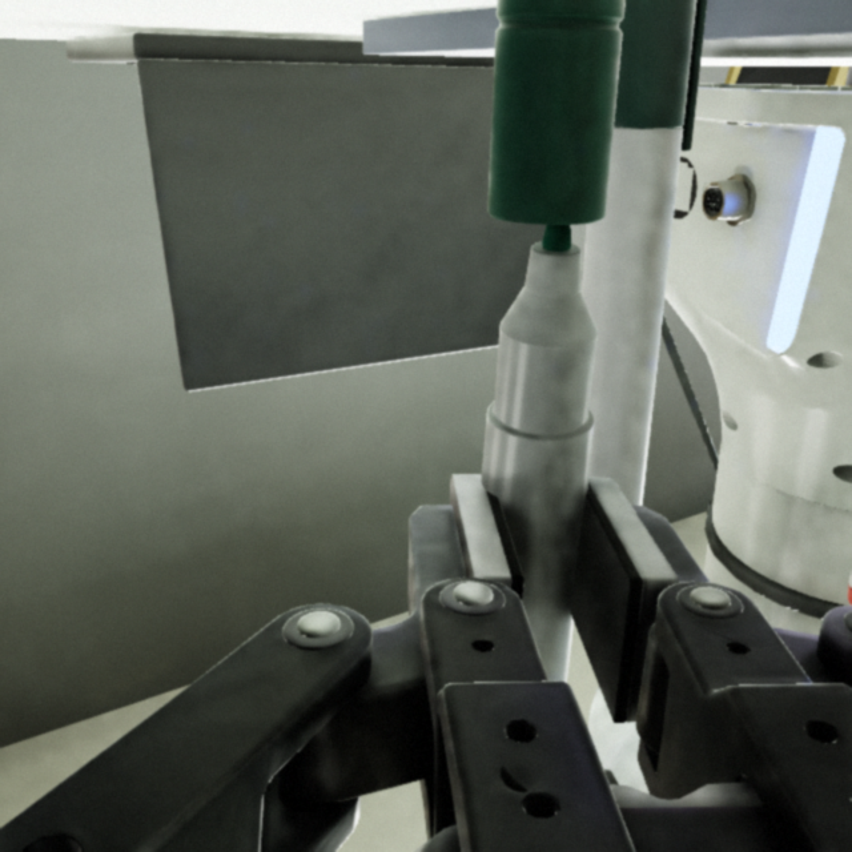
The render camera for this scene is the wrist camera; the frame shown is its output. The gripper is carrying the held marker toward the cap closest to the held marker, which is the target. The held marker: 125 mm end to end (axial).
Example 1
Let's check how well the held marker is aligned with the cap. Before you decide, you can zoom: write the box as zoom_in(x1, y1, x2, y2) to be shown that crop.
zoom_in(450, 160, 710, 420)
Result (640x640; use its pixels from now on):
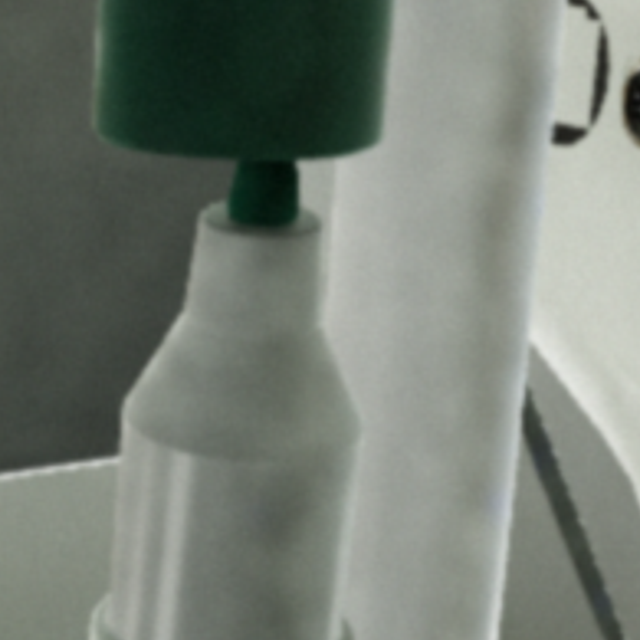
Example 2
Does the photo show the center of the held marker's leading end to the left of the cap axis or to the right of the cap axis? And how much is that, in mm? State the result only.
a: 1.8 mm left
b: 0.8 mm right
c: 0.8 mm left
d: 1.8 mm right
d
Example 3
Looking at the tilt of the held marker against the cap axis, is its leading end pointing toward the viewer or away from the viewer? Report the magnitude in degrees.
7 degrees toward
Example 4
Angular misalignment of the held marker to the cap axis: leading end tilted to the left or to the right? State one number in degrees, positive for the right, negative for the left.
2
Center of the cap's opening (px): [236, 137]
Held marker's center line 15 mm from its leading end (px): [246, 398]
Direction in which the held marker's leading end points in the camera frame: [0.02, -0.88, -0.47]
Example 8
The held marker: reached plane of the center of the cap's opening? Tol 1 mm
Yes
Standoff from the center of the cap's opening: 0.5 mm
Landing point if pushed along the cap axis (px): [269, 137]
